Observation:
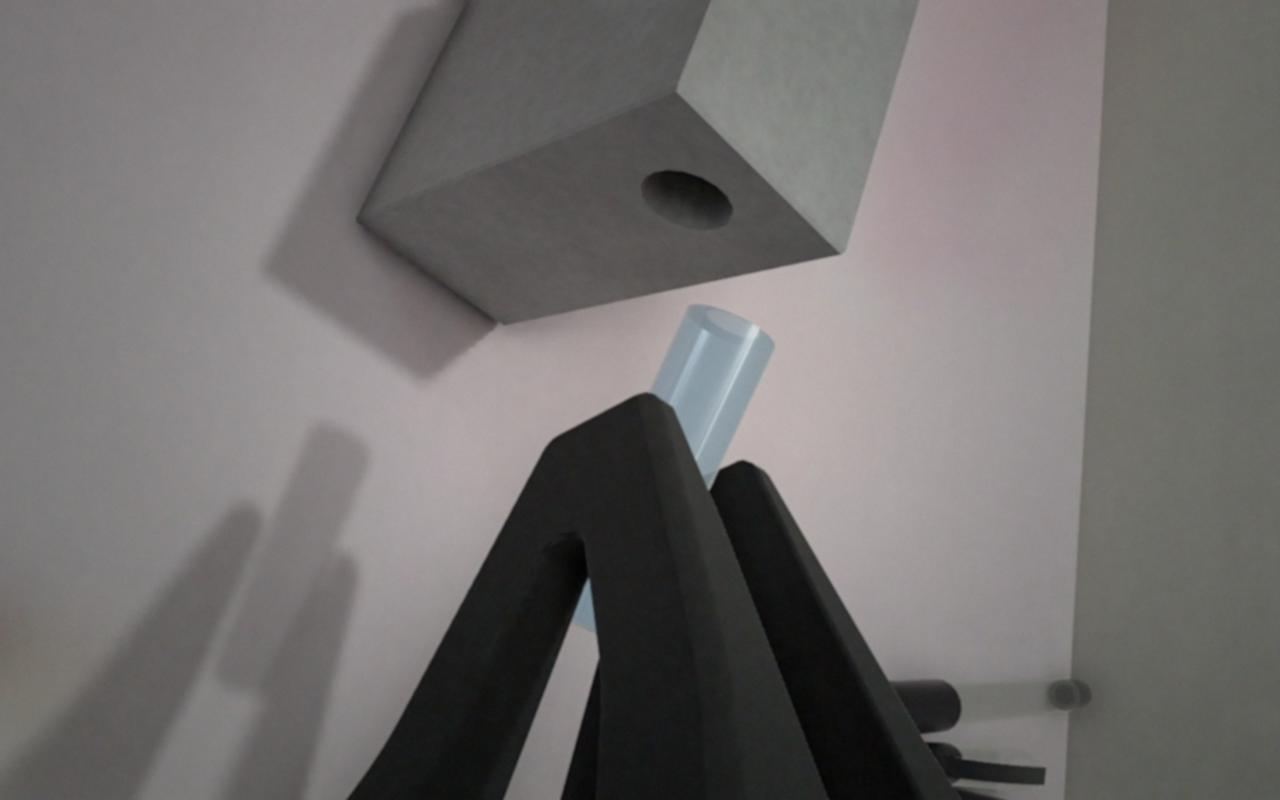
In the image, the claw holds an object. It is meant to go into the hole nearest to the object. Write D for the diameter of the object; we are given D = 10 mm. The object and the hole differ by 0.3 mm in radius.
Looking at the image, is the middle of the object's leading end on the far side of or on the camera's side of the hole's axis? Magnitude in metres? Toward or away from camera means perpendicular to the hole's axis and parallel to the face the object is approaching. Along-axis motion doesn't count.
camera's side, 0.002 m

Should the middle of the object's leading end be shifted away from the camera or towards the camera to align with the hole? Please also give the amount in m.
away, 0.002 m

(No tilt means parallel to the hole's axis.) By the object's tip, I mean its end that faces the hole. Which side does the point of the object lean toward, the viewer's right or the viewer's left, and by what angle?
The viewer's right, 6°

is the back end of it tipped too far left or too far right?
left

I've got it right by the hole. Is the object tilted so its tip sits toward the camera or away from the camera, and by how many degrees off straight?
Tip toward the camera, 10°

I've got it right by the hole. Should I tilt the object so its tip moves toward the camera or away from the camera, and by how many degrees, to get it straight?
Tip away from the camera, 10°

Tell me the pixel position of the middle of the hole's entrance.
[686, 201]

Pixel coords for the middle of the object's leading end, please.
[732, 324]

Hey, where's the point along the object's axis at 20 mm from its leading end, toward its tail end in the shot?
[650, 500]

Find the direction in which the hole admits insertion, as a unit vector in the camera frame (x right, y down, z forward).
[0.31, -0.87, 0.37]

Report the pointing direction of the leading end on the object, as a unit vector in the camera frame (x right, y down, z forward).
[0.42, -0.89, 0.20]

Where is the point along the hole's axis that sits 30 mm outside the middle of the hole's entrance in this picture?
[596, 444]

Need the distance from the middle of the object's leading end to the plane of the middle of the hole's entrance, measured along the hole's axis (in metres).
0.014 m

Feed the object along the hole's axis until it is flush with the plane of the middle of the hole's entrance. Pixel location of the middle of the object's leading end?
[768, 216]

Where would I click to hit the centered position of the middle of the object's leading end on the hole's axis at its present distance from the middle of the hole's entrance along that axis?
[648, 305]

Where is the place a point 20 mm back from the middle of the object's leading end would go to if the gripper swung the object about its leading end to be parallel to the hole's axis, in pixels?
[673, 501]

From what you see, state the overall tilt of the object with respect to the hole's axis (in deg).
12°
